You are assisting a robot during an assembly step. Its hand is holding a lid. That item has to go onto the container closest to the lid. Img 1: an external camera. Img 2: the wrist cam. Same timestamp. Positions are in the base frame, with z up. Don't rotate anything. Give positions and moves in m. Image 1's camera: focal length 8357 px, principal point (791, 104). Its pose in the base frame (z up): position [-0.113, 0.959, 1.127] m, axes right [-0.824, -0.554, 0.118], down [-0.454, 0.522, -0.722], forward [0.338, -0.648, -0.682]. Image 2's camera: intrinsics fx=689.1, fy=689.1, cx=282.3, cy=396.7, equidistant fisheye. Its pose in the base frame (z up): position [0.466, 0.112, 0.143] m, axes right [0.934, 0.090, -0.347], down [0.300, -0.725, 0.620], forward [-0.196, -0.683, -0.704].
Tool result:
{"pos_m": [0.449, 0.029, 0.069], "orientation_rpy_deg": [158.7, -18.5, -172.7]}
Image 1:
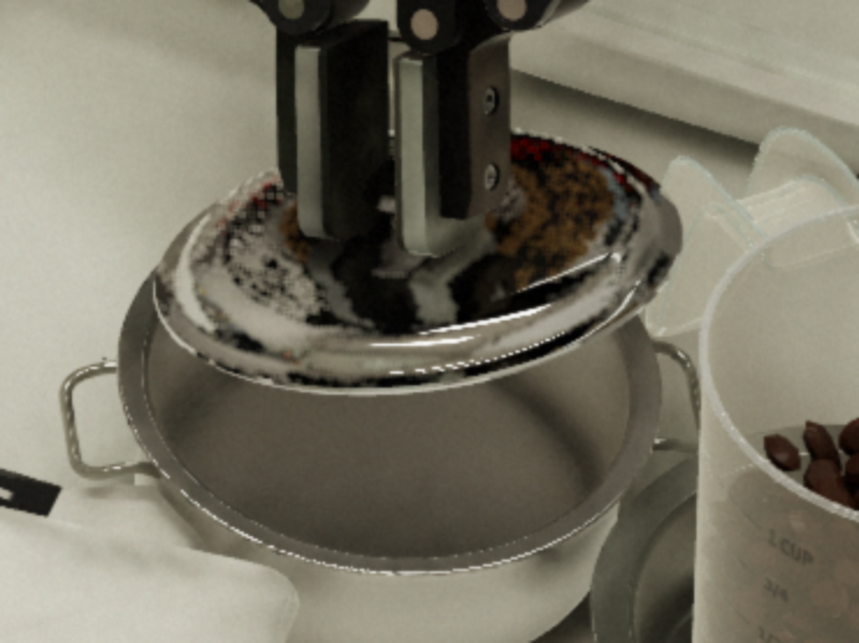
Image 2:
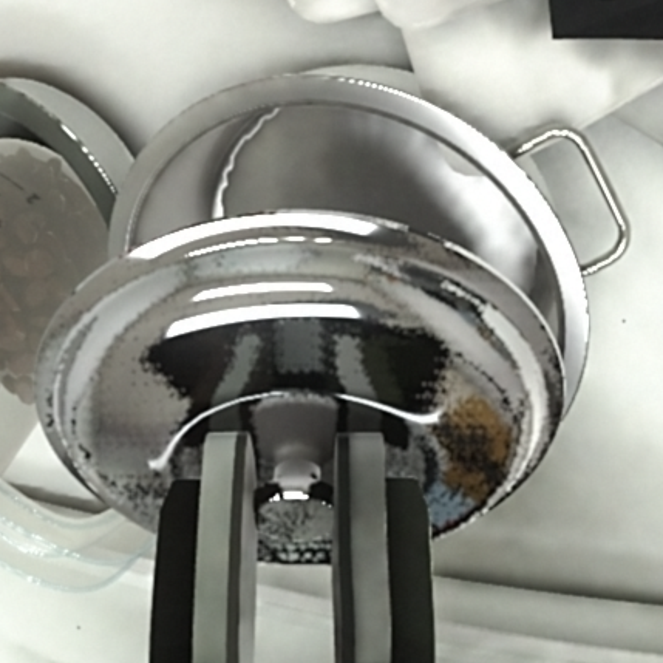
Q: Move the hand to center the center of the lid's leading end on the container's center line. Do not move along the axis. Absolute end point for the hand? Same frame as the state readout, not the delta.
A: [0.447, 0.038, 0.069]
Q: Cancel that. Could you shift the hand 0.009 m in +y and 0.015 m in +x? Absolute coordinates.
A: [0.464, 0.038, 0.069]
